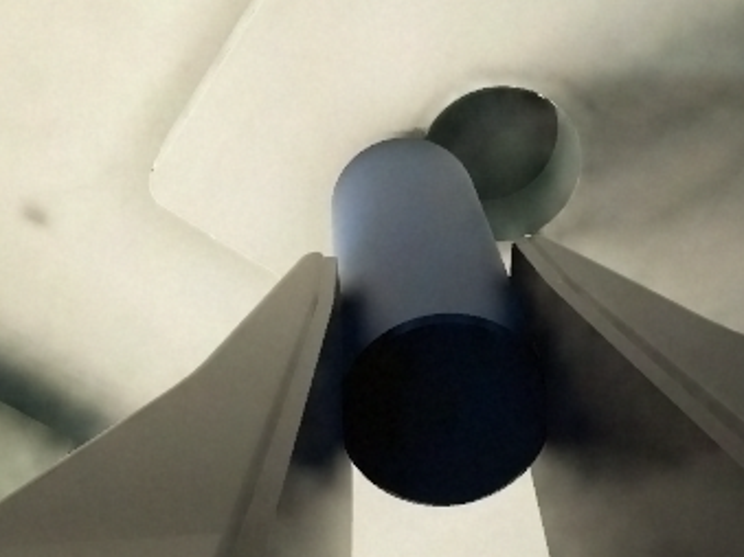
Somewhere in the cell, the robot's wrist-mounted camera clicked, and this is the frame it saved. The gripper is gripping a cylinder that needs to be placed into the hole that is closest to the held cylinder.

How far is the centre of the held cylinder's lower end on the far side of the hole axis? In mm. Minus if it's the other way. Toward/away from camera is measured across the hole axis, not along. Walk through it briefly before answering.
Leading end at [403, 206], hole at [499, 165]
Gap along the axis ≈ 1.0 mm
Pushed straight in, it lands at [403, 203]
Its miss has a component of 8.6 px to the far side
Scale that way ≈ 8.79 px/mm
Offset = 8.6 / 8.79 = 1.0 mm
Answer: 1.0
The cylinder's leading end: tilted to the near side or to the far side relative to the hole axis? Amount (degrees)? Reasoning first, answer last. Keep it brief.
If it were straight, the cylinder would be seen about 19° from end-on
It's seen about 18° from end-on
Its tail end leans 19 - 18 = 1° to the near side, so its leading end points to the far side
Answer: far side, 1°
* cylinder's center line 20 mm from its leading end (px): [417, 272]
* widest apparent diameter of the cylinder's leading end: 145 px
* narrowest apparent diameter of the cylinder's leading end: 137 px
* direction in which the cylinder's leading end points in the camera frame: [-0.04, -0.36, 0.93]
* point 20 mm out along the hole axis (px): [526, 229]
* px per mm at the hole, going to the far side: 8.8
